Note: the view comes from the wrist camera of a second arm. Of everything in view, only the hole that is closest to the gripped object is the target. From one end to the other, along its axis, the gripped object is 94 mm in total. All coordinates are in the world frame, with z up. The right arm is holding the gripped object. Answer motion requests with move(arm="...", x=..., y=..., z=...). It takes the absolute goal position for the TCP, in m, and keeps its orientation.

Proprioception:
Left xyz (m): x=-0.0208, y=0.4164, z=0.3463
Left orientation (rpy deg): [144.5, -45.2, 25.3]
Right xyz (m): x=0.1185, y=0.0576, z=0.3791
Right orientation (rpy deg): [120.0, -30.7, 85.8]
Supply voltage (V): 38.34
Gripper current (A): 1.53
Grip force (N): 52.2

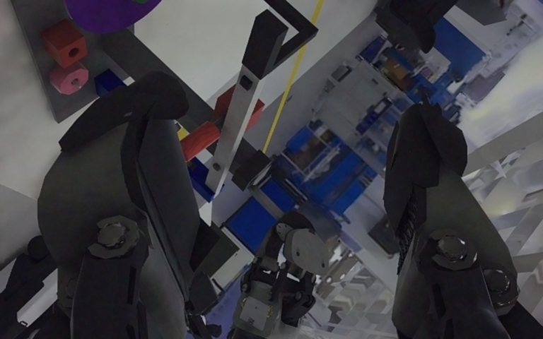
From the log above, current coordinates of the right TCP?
x=0.1185, y=0.0576, z=0.3791
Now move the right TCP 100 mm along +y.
move(arm="right", x=0.1185, y=0.1576, z=0.3791)
